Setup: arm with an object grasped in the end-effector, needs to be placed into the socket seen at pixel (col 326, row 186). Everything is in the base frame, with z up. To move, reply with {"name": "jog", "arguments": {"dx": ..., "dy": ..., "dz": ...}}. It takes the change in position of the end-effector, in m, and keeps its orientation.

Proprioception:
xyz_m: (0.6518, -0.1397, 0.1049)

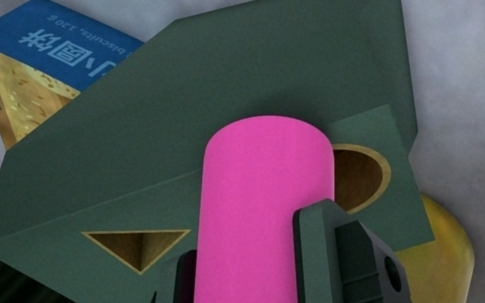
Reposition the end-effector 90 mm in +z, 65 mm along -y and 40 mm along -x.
{"name": "jog", "arguments": {"dx": -0.0400, "dy": -0.0650, "dz": 0.0900}}
